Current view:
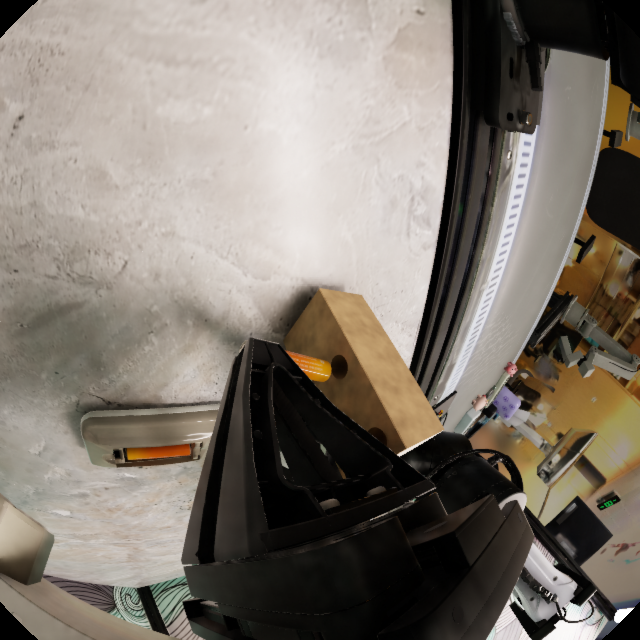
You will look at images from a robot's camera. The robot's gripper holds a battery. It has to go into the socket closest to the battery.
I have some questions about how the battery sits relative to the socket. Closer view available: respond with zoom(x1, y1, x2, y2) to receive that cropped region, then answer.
zoom(280, 320, 380, 420)
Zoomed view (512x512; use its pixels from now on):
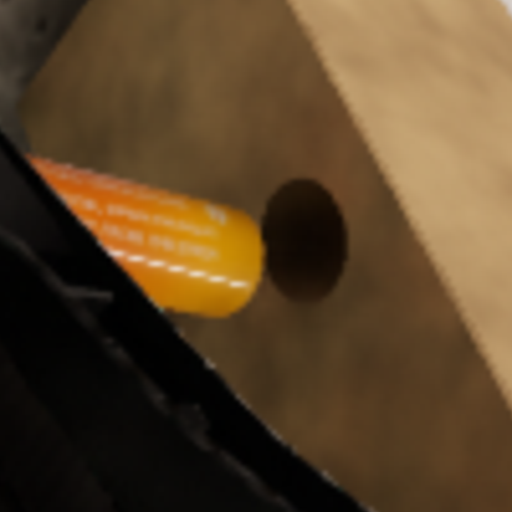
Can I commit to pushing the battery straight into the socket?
Not yet. Swing the battery's back end 12° down in the image and 2° farther from the camera, pivoting on its leading end. Move the battery 2 mm up in the image and 4 mm closer to the camera. Then push it straight in.
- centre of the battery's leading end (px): (230, 263)
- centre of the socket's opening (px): (302, 241)
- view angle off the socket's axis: 47°
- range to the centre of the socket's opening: 14.1 cm
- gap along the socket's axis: 6 mm
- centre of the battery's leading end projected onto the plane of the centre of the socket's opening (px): (277, 260)
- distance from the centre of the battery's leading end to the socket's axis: 4 mm
